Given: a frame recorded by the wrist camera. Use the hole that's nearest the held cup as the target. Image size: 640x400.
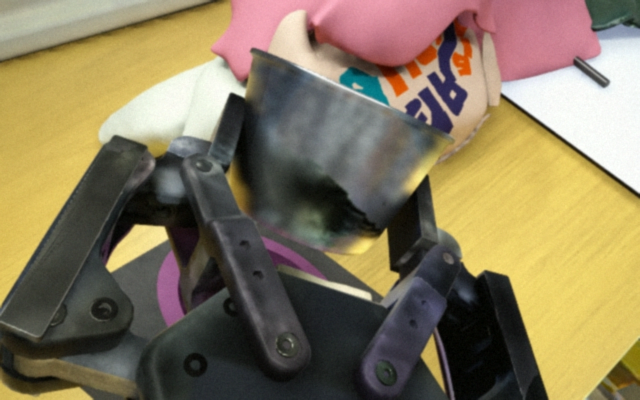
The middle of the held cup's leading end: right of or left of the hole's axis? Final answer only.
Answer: left
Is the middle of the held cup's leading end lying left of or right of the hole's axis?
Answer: left
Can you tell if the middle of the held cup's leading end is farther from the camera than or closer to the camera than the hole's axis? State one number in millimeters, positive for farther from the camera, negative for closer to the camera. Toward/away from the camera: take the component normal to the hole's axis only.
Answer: 1
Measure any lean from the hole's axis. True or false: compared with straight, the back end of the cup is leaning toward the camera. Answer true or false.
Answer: false
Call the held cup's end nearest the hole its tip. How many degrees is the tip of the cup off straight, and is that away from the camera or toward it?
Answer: 17.4°, toward the camera
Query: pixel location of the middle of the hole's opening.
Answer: (261, 301)
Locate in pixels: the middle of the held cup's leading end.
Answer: (297, 221)
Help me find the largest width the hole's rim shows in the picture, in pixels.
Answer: 170 px
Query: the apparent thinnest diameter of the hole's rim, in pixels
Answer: 118 px
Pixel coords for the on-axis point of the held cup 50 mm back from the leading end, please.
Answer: (351, 99)
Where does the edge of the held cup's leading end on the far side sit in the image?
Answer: (308, 208)
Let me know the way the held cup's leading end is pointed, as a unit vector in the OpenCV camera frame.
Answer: [-0.40, 0.89, 0.19]
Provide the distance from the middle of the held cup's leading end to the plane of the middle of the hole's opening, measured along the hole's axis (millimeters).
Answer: 44 mm
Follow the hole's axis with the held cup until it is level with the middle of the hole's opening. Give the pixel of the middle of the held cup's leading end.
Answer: (253, 296)
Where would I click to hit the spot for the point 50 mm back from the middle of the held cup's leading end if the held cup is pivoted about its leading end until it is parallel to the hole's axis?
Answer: (360, 112)
